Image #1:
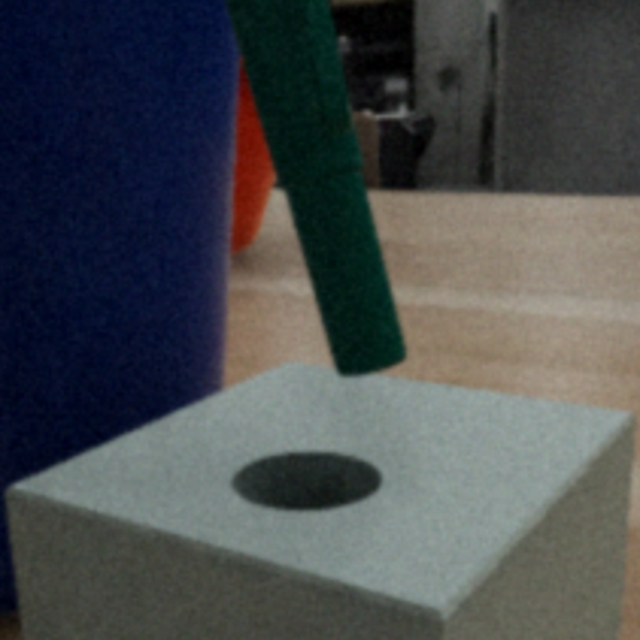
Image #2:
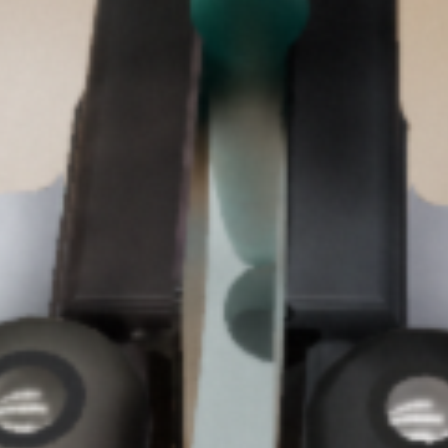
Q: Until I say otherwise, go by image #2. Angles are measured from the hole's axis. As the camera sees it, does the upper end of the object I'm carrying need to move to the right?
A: Yes
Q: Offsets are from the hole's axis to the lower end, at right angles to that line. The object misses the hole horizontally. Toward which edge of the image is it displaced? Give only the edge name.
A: left
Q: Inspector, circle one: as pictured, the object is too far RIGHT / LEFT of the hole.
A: Left
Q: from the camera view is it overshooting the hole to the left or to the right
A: to the left
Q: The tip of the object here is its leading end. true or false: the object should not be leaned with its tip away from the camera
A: true
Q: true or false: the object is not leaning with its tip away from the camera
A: false
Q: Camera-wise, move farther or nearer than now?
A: Nearer
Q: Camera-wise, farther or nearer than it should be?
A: Farther
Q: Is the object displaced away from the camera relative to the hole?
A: Yes
